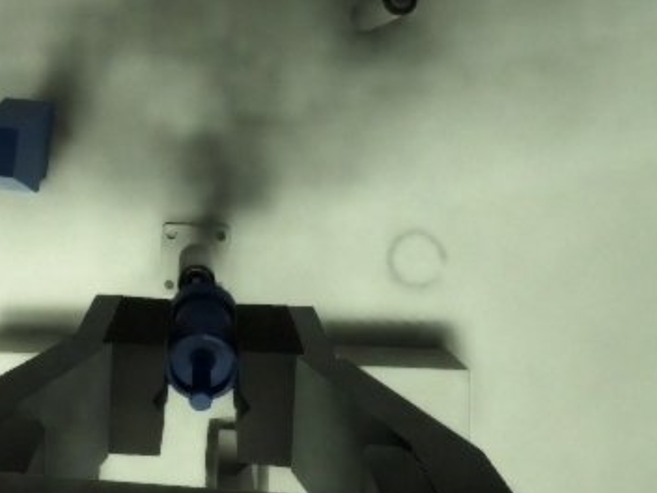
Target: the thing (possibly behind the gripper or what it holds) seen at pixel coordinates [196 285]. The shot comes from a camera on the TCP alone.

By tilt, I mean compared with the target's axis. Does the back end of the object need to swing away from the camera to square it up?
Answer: No
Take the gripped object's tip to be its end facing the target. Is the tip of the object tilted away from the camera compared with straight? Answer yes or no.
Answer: no
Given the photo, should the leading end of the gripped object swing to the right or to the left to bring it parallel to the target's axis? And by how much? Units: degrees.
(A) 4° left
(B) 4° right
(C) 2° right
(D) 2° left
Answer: A
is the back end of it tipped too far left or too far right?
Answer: left
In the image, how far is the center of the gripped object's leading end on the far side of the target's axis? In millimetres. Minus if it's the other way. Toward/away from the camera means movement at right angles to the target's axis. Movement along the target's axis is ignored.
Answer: 5.1
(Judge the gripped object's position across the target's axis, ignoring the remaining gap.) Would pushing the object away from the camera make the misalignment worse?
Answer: Yes
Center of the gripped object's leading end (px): (203, 313)
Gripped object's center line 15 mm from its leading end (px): (201, 367)
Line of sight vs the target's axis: 22°
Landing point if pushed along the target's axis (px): (203, 308)
